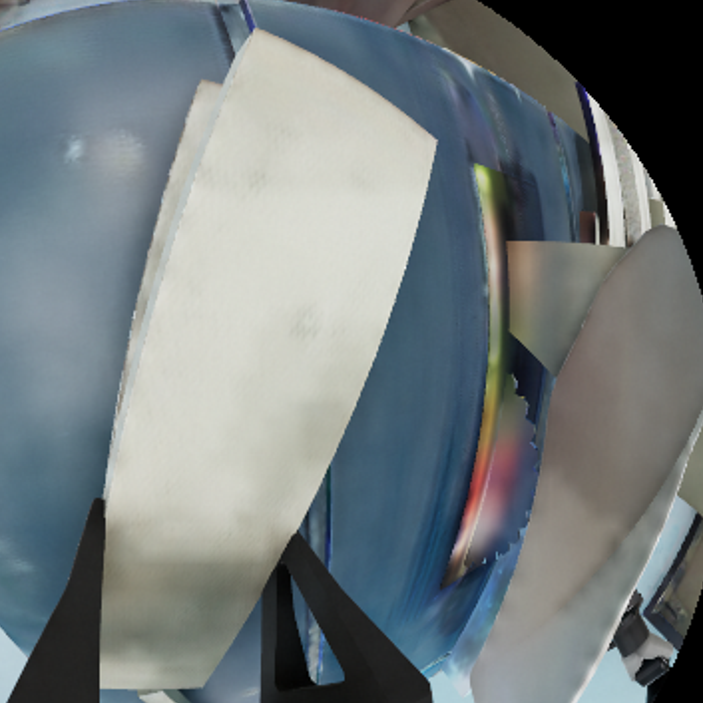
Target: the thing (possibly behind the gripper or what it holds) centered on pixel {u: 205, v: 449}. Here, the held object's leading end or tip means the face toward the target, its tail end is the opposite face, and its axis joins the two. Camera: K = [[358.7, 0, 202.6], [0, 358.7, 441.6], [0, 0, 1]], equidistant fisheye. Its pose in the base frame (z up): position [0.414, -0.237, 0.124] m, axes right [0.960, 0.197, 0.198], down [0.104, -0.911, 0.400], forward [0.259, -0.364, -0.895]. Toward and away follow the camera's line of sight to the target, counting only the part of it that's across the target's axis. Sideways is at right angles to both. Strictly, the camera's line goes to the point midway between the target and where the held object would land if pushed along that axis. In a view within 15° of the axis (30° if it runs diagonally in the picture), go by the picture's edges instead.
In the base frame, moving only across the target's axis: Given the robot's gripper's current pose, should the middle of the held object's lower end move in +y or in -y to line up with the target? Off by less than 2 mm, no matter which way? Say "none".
none
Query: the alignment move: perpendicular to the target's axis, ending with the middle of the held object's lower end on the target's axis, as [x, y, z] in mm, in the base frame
[-0.1, -0.8, 0.0]
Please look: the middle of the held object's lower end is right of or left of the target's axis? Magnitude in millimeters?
Right, 1 mm
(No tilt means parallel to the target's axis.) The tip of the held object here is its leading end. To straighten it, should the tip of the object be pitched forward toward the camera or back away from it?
The tip should be pitched back away from the camera.
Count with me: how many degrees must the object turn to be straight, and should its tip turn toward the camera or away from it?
3 degrees, away from the camera.
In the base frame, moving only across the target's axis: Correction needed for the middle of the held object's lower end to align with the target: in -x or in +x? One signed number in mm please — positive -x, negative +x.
0
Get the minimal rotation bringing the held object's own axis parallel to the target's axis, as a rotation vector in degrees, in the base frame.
[-2, -2, 0]
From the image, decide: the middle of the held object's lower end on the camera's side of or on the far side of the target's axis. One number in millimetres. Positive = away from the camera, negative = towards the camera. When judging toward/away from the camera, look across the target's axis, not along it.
-1
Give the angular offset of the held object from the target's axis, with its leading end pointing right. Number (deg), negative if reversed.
0
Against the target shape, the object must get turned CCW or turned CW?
CCW
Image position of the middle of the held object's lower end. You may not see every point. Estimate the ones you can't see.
(211, 458)
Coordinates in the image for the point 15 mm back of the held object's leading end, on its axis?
(224, 484)
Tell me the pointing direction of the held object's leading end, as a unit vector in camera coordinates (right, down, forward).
[-0.23, -0.44, 0.87]
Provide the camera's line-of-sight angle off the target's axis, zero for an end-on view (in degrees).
28°
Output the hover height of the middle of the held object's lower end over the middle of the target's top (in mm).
9 mm
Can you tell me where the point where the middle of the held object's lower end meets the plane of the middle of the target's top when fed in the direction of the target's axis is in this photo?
(205, 447)
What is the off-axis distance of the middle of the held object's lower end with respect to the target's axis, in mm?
1 mm
